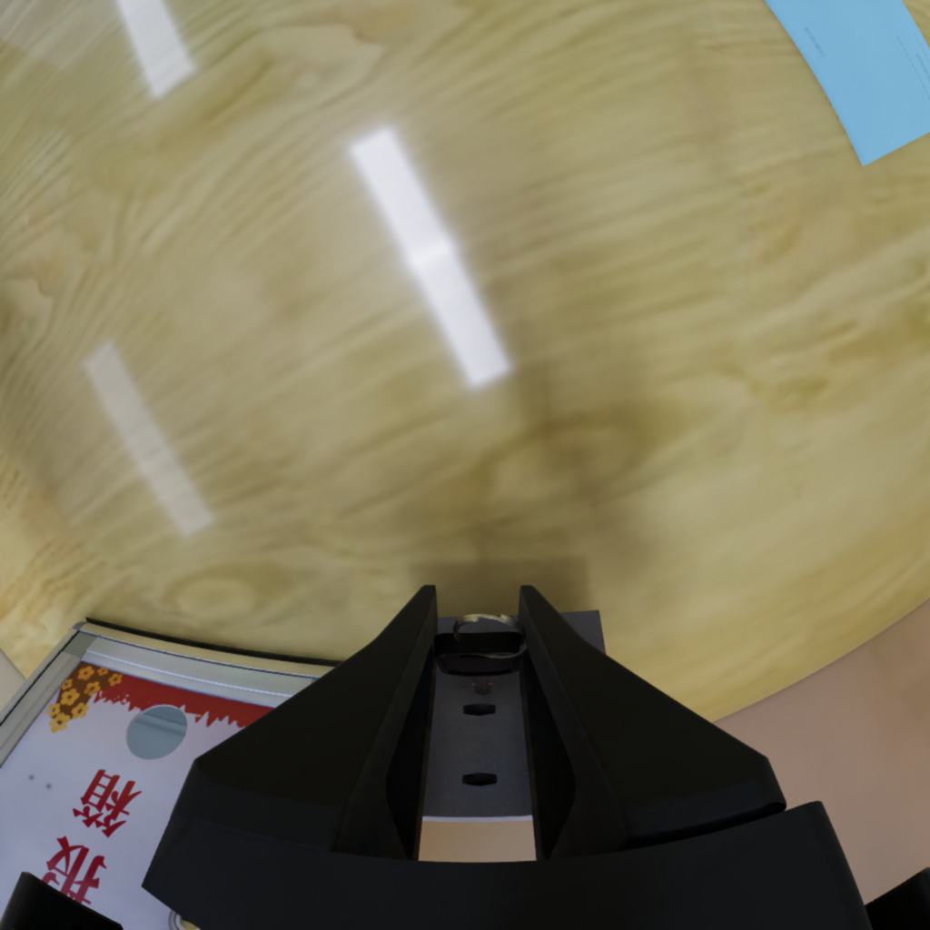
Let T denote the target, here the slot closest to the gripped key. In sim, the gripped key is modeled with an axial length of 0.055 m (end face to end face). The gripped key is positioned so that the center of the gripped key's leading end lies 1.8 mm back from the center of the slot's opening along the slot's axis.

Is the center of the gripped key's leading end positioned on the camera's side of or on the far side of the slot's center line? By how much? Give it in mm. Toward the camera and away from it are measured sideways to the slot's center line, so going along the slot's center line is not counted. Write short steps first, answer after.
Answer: Leading end at [483, 693], slot at [479, 709]
Gap along the axis ≈ 1.8 mm
Pushed straight in, it lands at [483, 695]
Its miss has a component of 13.8 px away from the camera
Scale that way ≈ 2.99 px/mm
Offset = 13.8 / 2.99 = 4.6 mm
Final answer: 4.6 mm to the far side

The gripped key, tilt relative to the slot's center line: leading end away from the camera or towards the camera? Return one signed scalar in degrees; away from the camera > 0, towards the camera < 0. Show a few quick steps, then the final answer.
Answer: If it were straight, the gripped key would be seen about 18° from end-on
It's seen about 16° from end-on
Its rear end leans 18 - 16 = 2° towards the camera, so its leading end points away from the camera
Final answer: +2
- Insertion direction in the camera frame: [0.06, 0.71, 0.70]
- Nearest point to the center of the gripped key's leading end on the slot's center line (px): [479, 707]
